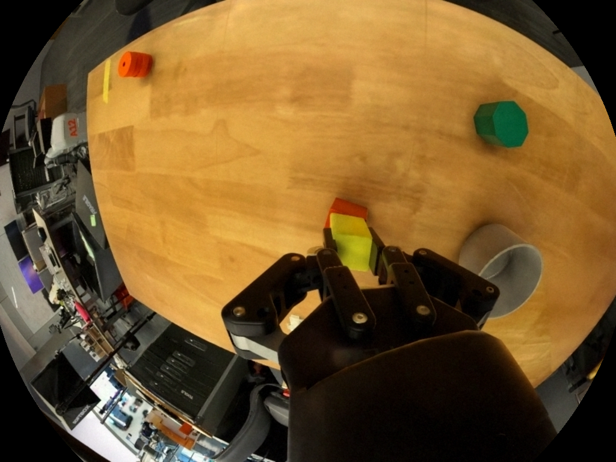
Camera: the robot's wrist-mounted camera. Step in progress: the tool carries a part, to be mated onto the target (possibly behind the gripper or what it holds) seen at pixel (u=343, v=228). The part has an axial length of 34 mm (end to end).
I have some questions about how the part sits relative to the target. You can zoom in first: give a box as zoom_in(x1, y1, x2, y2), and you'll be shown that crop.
zoom_in(300, 180, 400, 280)
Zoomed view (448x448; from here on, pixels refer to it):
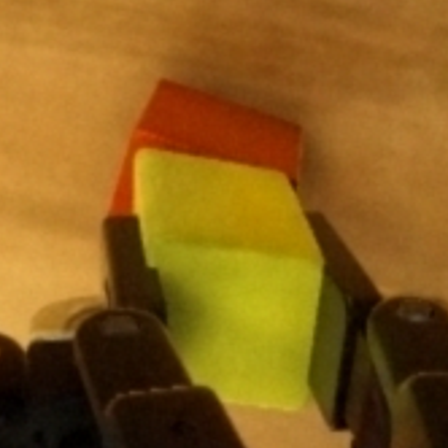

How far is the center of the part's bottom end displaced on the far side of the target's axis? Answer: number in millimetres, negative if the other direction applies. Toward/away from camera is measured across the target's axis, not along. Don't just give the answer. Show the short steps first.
Leading end at (208, 228), target at (194, 218)
Gap along the axis ≈ 6.3 mm
Pushed straight on, it lands at (212, 214)
Its miss has a component of 8.5 px towards the camera
Scale that way ≈ 4.74 px/mm
Offset = 8.5 / 4.74 = 1.8 mm
Answer: -1.8

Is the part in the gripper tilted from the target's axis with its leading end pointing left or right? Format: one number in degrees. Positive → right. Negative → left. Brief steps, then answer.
Leading end at (208, 228)
30 mm back along its center line: (232, 316)
If it were straight, that would be at (187, 308)
The difference has a component of 45.4 px right
At about 6.28 px/mm, that's 45.4 / 6.28 = 7.2 mm
Its rear end leans asin(7.2 / 30) = 14° that way, so its leading end points left
Answer: -14

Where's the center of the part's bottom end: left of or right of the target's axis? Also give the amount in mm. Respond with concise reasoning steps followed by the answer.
Leading end at (208, 228), target at (194, 218)
Gap along the axis ≈ 6.3 mm
Pushed straight on, it lands at (212, 214)
Its miss has a component of 15.6 px right
Scale that way ≈ 5.23 px/mm
Offset = 15.6 / 5.23 = 3.0 mm
Answer: 3.0 mm right

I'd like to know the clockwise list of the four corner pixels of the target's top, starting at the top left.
(134, 124), (301, 182), (250, 307), (94, 252)

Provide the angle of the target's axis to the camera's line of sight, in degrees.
26

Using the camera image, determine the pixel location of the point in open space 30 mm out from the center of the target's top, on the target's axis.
(172, 294)

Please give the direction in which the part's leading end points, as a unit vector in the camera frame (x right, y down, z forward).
[0.02, -0.47, 0.88]

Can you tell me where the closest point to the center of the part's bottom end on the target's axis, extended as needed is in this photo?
(190, 232)
